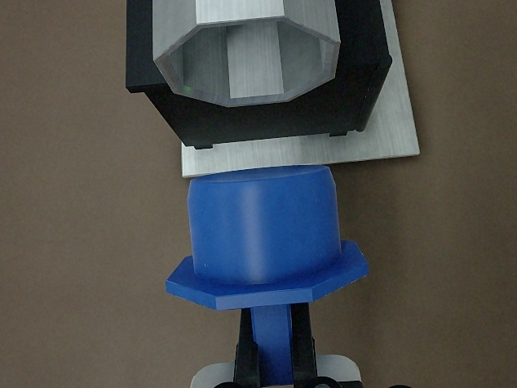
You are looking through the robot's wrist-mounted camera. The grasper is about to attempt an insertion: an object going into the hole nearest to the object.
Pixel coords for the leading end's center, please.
[260, 172]
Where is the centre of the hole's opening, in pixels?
[251, 70]
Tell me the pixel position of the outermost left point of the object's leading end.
[189, 179]
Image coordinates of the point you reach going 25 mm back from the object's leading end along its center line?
[267, 247]
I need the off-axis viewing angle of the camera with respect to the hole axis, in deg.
62
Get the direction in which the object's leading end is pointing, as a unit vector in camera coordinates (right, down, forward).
[-0.09, -0.99, -0.05]
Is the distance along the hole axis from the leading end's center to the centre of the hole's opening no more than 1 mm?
no
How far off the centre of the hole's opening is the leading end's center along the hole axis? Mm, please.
33.1 mm
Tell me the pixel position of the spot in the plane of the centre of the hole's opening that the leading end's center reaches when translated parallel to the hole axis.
[253, 82]
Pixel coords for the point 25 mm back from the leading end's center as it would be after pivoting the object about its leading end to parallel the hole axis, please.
[266, 249]
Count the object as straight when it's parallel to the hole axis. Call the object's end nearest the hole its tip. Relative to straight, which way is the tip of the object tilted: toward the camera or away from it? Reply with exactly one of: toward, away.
toward
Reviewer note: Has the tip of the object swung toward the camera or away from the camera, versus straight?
The tip has swung 20° toward the camera.
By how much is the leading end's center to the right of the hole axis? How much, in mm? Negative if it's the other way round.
0.4
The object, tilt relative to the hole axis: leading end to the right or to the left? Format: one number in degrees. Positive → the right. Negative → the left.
-1
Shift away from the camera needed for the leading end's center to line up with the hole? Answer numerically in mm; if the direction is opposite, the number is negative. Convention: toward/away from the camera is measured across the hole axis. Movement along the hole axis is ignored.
-8.8
